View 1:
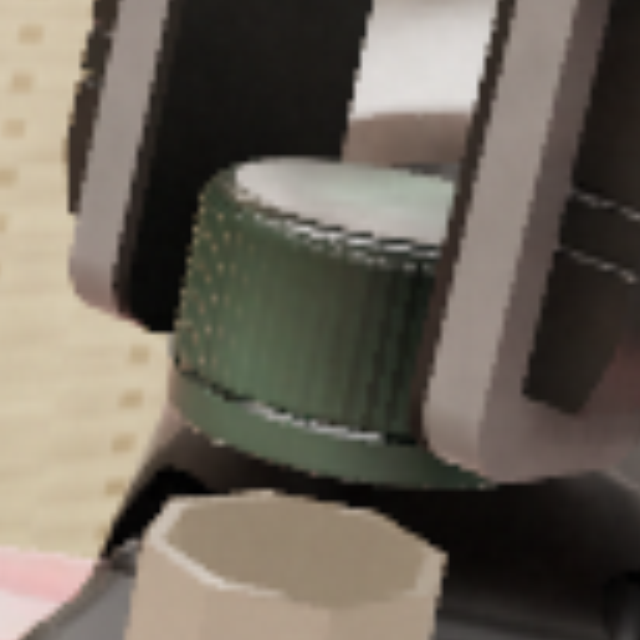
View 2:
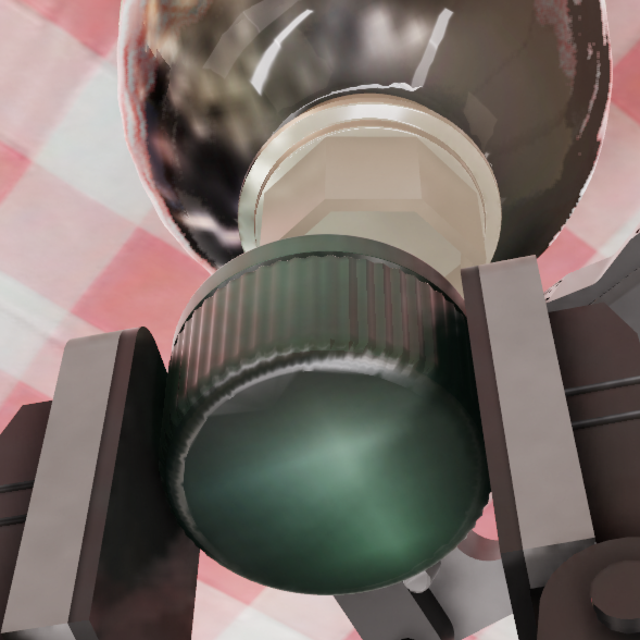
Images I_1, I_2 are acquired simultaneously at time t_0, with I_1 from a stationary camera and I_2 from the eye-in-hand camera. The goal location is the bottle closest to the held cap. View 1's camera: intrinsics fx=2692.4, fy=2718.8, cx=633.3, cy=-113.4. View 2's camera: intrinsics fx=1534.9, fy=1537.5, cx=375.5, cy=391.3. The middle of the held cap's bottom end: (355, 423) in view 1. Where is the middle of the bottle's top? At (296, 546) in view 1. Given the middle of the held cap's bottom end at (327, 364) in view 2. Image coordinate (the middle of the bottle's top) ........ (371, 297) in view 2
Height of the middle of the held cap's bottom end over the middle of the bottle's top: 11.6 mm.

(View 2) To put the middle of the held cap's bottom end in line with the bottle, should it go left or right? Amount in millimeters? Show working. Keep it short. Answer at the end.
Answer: Leading end at (327, 364), bottle at (371, 297)
Gap along the axis ≈ 11.6 mm
Pushed straight on, it lands at (328, 299)
Its miss has a component of 43.3 px left
Scale that way ≈ 9.82 px/mm
Offset = 43.3 / 9.82 = 4.4 mm
Answer: 4.4 mm right

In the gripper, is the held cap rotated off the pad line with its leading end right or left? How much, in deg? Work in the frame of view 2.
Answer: 0°

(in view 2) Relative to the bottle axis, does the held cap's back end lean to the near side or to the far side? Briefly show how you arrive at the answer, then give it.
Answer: If it were straight, the held cap would be seen about 35° from end-on
It's seen about 37° from end-on
Its back end leans 37 - 35 = 2° to the far side, so its leading end points to the near side
Answer: Far side

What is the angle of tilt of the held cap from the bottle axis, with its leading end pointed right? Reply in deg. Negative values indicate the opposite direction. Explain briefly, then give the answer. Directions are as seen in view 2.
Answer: Leading end at (327, 364)
10 mm back along its center line: (327, 430)
If it were straight, that would be at (326, 428)
The difference has a component of 0.7 px right
At about 11.05 px/mm, that's 0.7 / 11.05 = 0.1 mm
Its back end leans asin(0.1 / 10) = 1° that way, so its leading end points left
Answer: -1

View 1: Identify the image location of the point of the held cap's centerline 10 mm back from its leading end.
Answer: (379, 297)

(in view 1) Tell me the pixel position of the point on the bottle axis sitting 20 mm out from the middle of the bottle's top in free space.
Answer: (338, 300)

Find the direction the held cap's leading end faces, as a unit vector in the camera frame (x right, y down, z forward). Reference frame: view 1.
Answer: [-0.19, 0.98, 0.07]

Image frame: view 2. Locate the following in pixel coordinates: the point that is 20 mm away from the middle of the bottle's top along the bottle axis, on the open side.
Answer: (375, 415)

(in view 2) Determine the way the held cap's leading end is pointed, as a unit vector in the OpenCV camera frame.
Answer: [-0.02, -0.61, 0.79]

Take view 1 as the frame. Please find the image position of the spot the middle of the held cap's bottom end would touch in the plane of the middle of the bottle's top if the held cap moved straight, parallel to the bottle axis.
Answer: (330, 567)

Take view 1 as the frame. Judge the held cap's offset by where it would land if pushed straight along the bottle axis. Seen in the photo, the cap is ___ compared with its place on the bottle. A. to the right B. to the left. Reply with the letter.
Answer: A

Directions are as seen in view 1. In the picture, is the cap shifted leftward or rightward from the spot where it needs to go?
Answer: It's shifted rightward.
